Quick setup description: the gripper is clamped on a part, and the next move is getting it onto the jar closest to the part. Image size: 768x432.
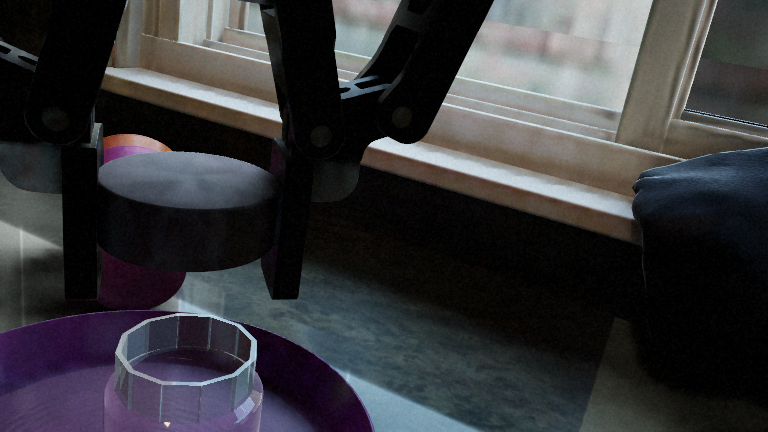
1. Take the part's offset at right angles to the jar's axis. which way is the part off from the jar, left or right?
left
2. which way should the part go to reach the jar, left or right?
right
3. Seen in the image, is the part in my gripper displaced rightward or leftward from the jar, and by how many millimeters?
Leftward, 2 mm
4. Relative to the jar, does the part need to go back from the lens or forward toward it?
Back from the lens, 3 mm.
